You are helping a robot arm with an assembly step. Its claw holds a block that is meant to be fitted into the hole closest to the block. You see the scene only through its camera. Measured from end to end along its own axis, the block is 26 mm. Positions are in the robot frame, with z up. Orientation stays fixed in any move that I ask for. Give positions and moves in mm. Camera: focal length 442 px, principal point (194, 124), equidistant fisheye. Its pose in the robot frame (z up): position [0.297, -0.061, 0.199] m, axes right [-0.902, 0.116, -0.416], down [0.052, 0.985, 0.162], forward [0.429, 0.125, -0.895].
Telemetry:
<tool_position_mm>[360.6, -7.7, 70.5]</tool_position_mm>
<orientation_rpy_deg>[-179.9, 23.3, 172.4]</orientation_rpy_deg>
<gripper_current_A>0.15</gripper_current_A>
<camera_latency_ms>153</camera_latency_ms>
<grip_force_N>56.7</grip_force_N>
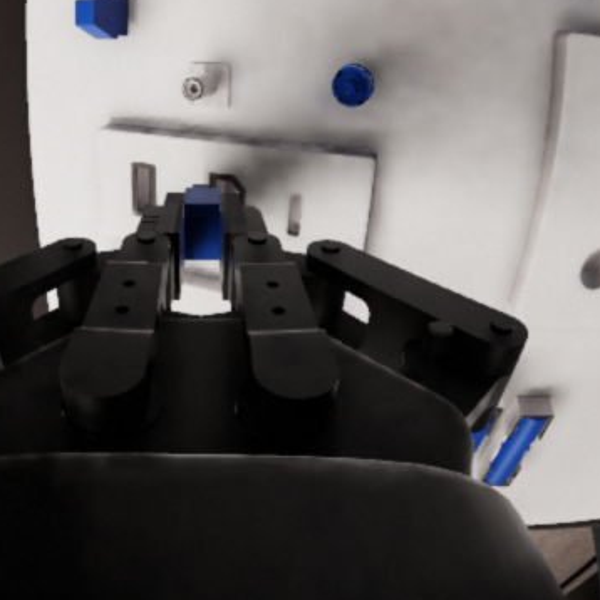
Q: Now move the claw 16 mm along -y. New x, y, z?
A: [360.6, -23.7, 70.5]
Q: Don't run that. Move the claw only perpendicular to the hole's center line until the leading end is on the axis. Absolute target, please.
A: [353.0, -6.4, 70.5]
